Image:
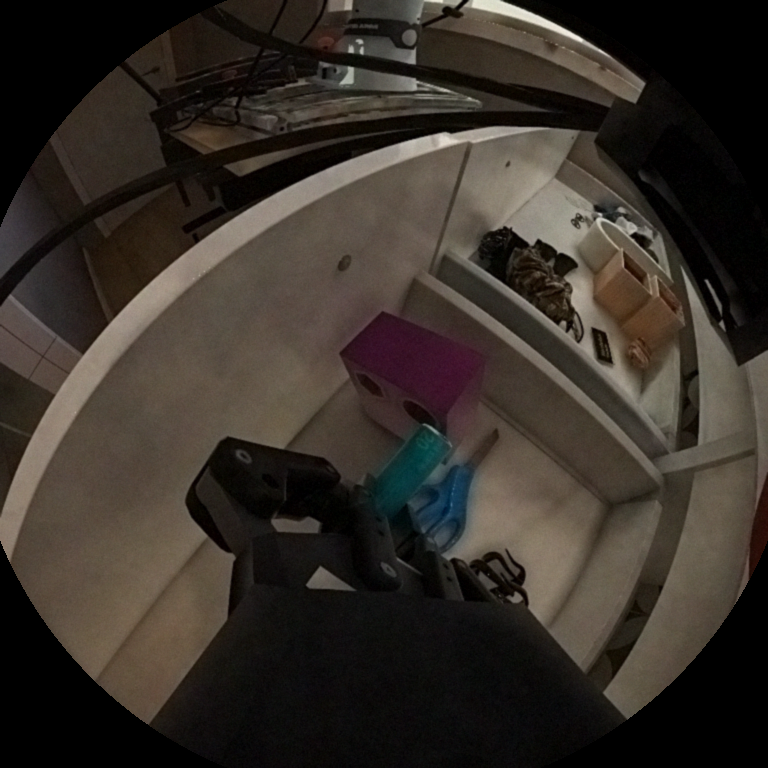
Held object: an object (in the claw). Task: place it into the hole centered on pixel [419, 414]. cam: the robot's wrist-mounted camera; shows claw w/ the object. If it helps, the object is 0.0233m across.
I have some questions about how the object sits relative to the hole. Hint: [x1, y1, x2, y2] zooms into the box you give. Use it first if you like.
[370, 370, 540, 540]
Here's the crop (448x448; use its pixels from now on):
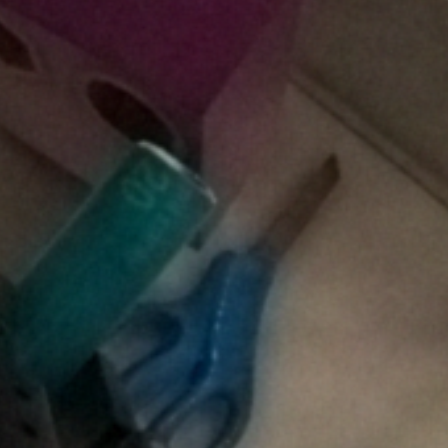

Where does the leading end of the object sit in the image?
(180, 168)

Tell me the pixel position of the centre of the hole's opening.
(129, 117)

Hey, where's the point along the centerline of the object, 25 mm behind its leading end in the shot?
(108, 255)

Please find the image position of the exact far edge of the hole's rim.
(120, 133)

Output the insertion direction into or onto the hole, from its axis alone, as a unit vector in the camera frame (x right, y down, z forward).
[0.62, -0.70, 0.35]

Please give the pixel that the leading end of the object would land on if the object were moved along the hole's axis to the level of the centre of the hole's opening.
(188, 157)

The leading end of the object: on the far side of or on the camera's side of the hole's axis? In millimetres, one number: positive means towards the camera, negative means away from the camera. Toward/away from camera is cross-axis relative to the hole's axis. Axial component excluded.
2

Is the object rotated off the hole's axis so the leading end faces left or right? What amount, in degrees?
2° right

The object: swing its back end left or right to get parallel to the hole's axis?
Right

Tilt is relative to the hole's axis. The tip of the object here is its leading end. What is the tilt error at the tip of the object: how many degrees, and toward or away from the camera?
14° toward the camera

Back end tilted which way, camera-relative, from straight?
Away from the camera.
